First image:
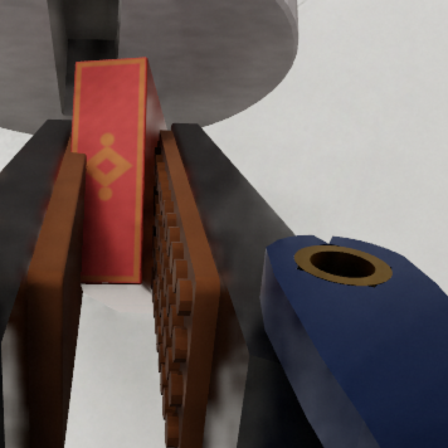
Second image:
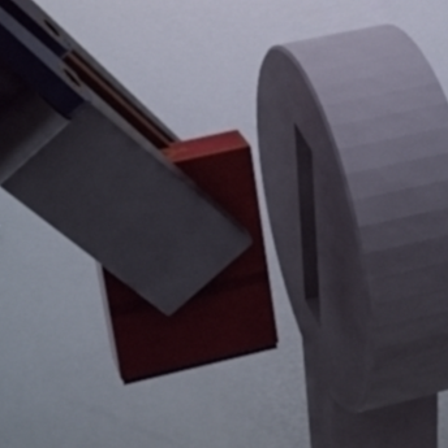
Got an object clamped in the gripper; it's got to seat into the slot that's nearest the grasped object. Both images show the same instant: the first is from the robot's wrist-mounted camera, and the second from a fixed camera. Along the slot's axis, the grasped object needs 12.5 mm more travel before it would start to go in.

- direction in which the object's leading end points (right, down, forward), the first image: [0.05, -0.97, 0.22]
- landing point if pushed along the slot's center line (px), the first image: (136,52)
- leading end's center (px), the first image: (134,118)
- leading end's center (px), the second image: (259,239)
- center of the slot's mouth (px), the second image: (308,228)
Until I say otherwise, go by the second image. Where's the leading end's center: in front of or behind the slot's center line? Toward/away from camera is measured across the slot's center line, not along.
in front
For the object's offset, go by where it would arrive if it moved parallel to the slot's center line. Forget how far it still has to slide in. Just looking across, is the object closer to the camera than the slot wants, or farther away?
closer
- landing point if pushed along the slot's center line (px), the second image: (320,226)
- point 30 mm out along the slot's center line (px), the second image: (164,259)
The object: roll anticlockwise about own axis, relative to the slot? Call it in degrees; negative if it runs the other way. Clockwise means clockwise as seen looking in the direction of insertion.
12
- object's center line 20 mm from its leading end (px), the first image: (130,230)
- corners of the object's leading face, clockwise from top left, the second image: (238,128), (251,145), (280,348), (266,327)
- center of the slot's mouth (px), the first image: (86,68)
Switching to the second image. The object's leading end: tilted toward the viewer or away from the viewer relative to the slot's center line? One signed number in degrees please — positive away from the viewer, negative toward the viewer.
-1
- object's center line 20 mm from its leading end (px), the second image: (159,261)
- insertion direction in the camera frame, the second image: [0.96, -0.19, 0.21]
